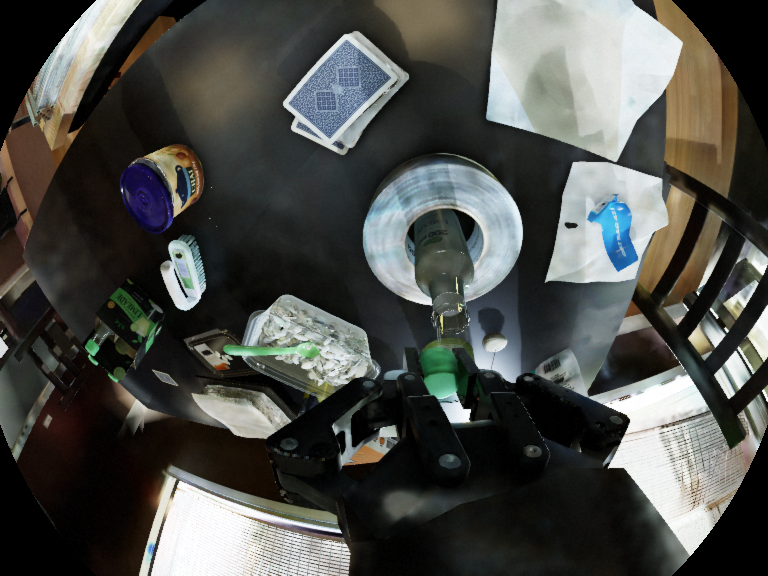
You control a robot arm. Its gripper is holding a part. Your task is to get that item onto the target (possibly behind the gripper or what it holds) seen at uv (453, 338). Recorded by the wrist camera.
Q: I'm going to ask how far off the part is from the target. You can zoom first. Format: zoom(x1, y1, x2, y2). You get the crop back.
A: zoom(370, 300, 480, 410)
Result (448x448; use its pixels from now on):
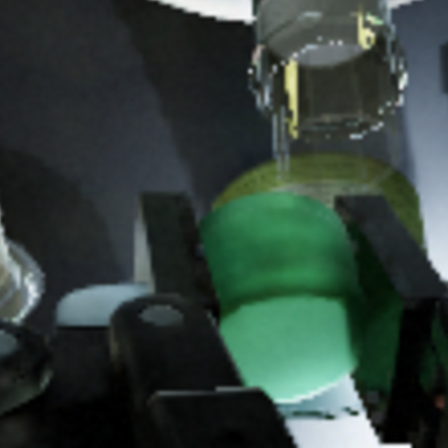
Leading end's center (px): (263, 255)
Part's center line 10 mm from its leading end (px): (273, 304)
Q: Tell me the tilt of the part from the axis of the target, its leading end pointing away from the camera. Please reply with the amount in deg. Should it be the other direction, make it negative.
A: 9
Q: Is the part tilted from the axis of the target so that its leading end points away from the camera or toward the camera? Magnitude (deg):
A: Away, 9°
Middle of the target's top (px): (339, 157)
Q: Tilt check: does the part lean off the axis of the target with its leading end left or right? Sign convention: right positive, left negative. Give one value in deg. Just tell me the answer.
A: -6
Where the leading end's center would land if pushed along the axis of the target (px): (260, 177)
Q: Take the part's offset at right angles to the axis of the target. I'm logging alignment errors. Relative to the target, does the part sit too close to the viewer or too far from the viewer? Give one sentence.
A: It sits too far from the viewer.
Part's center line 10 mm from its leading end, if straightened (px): (266, 312)
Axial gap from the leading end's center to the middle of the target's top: 14.9 mm
